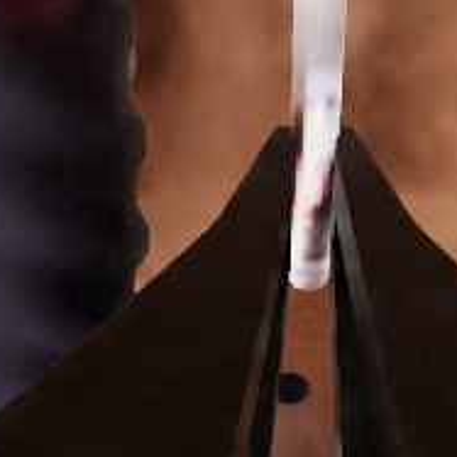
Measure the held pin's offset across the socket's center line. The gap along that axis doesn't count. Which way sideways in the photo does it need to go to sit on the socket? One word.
left

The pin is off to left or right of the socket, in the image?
Right

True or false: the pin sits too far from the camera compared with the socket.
True

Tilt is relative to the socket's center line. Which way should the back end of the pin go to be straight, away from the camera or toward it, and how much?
Away from the camera, 6 degrees.

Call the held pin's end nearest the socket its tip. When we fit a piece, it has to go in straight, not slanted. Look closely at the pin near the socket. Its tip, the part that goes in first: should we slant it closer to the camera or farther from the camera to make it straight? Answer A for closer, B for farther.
A
